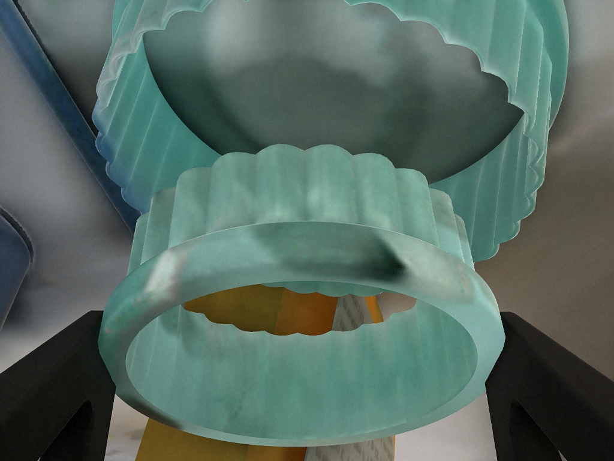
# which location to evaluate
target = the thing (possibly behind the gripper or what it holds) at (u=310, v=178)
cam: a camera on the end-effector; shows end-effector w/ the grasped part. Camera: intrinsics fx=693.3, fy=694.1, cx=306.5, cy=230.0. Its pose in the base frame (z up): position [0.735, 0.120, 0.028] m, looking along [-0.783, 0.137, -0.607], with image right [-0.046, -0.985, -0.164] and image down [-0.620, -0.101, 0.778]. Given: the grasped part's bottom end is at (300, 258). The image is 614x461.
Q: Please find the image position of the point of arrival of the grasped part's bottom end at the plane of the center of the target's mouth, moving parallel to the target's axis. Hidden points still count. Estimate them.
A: (308, 220)
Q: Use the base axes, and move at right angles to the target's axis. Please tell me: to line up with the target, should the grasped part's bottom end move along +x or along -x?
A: +x
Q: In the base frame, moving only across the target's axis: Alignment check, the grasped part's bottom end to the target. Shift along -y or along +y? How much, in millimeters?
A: -y, 1 mm
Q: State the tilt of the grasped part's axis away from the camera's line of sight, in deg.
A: 55 degrees
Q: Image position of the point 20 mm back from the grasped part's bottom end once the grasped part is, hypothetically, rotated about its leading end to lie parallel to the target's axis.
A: (280, 351)
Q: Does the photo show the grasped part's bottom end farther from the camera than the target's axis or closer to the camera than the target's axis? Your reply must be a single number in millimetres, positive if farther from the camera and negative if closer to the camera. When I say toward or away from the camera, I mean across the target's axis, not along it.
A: 12
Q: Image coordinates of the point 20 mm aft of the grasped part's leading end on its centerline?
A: (301, 353)
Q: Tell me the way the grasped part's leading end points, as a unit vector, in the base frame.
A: [0.03, 0.18, -0.98]
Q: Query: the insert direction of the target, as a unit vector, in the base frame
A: [0.00, 0.00, -1.00]
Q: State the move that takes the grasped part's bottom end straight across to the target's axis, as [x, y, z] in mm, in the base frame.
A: [12.3, -0.9, 0.0]
